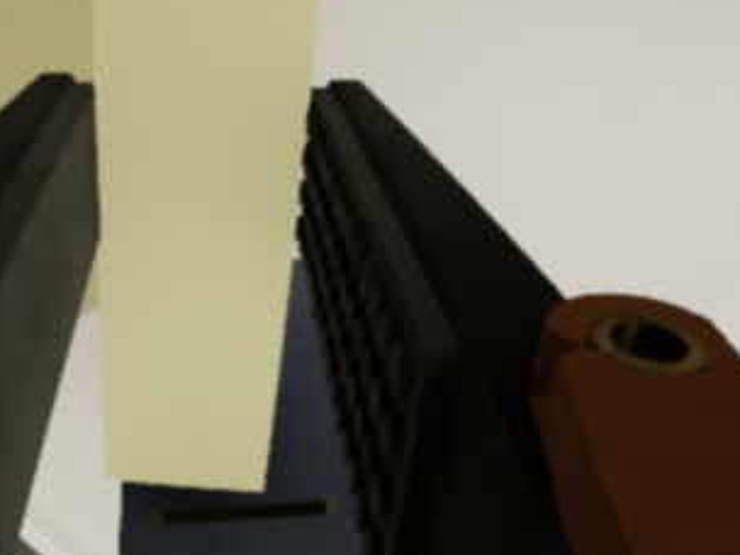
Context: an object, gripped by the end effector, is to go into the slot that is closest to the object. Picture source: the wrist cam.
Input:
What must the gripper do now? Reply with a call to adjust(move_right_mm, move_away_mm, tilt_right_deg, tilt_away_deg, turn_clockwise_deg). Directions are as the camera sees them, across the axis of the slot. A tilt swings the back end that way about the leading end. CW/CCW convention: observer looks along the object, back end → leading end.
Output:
adjust(9.2, -2.3, -5, 0, -6)

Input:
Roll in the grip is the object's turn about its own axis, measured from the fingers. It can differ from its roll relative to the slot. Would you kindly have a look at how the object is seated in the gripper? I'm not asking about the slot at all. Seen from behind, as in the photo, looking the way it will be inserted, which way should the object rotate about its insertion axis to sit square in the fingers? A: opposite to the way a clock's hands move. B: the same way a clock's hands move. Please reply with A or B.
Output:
A

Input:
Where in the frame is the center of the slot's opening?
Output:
[244, 512]

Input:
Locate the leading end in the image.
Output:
[184, 484]

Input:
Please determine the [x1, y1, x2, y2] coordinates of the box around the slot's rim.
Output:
[162, 500, 327, 523]

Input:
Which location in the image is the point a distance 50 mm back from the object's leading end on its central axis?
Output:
[196, 209]

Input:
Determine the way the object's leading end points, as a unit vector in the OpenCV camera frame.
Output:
[-0.03, 0.84, 0.54]

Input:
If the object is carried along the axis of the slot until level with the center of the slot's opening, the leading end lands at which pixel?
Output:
[186, 505]
